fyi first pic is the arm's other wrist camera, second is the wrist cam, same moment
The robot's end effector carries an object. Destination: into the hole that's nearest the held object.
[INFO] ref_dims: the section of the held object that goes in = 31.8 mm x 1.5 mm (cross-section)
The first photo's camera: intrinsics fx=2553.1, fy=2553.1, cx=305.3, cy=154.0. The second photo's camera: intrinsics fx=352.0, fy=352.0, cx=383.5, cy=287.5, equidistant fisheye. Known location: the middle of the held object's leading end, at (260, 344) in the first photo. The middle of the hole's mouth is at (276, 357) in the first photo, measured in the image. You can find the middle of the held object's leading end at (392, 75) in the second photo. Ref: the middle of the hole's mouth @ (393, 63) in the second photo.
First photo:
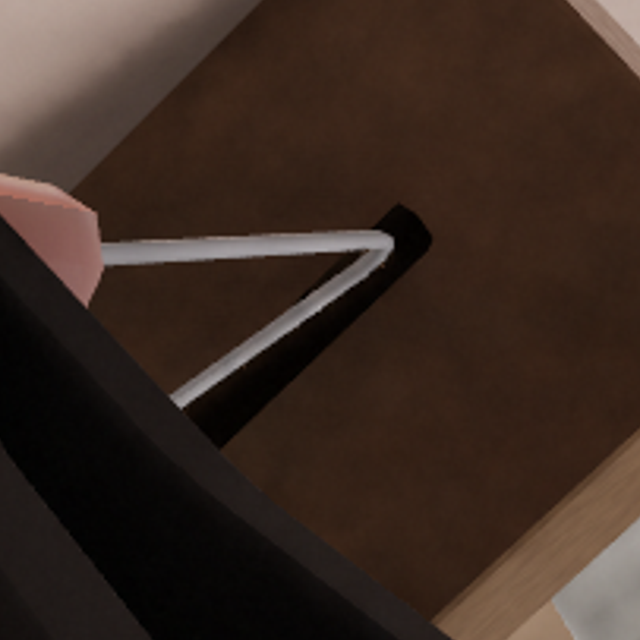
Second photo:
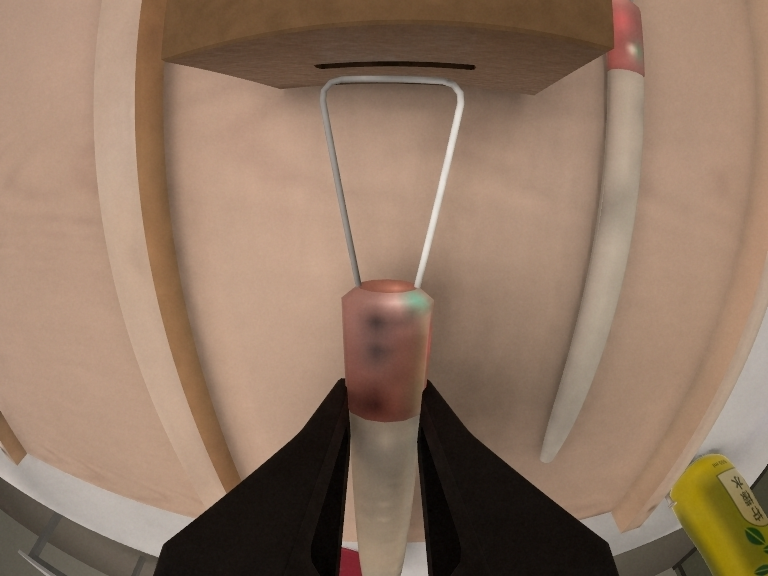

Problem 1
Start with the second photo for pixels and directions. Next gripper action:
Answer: Turn the object 9 degrees anticlockwise, as seen from its back end. Then slide it straight in.
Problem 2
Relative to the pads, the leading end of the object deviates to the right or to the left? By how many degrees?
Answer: 0 degrees
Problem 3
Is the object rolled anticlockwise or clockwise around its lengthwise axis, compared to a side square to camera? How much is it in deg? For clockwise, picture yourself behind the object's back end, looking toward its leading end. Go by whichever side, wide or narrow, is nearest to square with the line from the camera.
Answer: 0 degrees
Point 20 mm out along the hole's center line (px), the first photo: (186, 346)
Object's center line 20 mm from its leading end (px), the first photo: (164, 335)
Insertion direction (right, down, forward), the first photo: [0.34, 0.12, 0.93]
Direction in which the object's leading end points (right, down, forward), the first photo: [0.36, 0.11, 0.93]
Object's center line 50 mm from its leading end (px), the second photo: (388, 288)
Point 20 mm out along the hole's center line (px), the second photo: (389, 152)
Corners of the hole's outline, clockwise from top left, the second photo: (311, 64), (477, 65), (475, 70), (319, 69)
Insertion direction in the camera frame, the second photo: [0.03, -0.92, -0.39]
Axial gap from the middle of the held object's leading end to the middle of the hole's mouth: 2.5 mm
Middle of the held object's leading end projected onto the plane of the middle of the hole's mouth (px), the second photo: (392, 65)
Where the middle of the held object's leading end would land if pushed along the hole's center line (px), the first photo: (270, 345)
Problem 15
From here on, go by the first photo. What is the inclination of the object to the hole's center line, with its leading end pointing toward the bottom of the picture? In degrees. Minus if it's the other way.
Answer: -1
